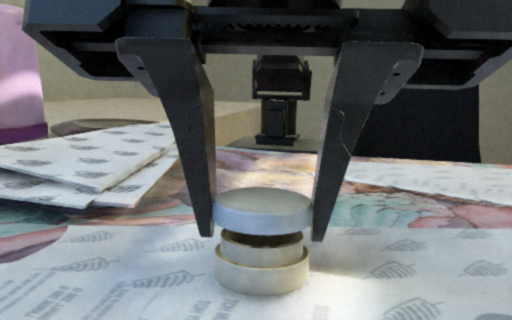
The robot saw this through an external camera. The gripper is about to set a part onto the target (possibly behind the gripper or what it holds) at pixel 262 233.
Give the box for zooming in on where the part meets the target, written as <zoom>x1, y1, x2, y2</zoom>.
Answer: <zoom>170, 160, 320, 310</zoom>
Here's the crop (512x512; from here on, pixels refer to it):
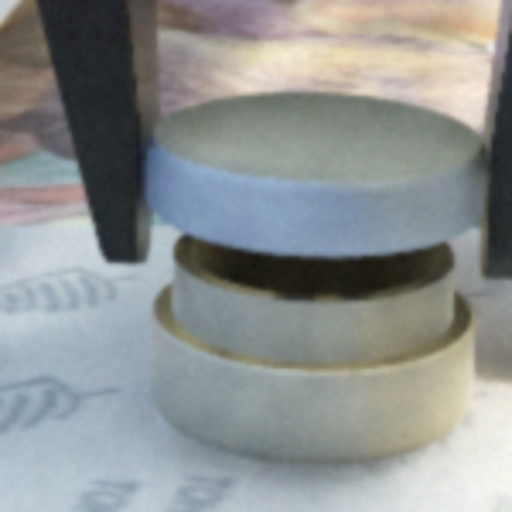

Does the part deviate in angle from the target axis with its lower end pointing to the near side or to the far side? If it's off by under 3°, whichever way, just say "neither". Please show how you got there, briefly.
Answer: If it were straight, the part would be seen about 73° from end-on
It's seen about 72° from end-on
Its rear end leans 73 - 72 = 1° to the near side, so its lower end points to the far side
Answer: neither

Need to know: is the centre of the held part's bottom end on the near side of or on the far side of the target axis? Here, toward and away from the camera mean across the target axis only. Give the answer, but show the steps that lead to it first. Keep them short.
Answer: Lower end at (315, 200), target at (314, 250)
Gap along the axis ≈ 7.1 mm
Pushed straight on, it lands at (313, 258)
Its miss has a component of 8.1 px to the near side
Scale that way ≈ 2.82 px/mm
Offset = 8.1 / 2.82 = 2.9 mm
Answer: Near side

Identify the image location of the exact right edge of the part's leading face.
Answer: (484, 206)

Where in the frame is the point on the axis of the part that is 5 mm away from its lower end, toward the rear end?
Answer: (316, 159)

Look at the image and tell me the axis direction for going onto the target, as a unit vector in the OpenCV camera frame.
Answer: [-0.02, 0.99, 0.17]

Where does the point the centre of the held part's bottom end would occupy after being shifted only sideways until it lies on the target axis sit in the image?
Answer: (315, 193)
